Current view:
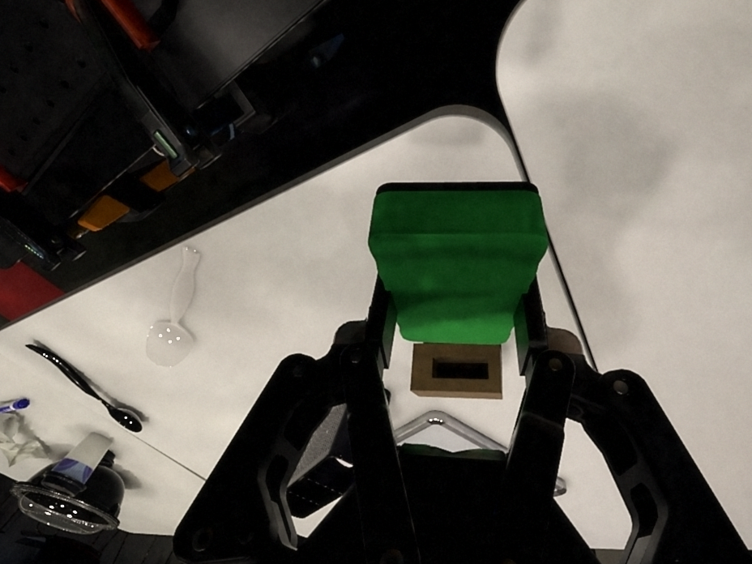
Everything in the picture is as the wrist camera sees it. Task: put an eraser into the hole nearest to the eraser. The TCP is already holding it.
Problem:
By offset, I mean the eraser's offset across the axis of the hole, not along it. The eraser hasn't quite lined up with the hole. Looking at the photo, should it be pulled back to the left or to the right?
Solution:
It should be pulled back to the left.
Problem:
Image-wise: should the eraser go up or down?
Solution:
Up
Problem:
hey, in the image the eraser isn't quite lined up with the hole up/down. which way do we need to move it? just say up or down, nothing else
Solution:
up
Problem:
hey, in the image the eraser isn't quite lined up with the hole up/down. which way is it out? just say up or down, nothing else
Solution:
down
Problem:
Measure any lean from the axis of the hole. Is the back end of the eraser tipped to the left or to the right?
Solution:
right
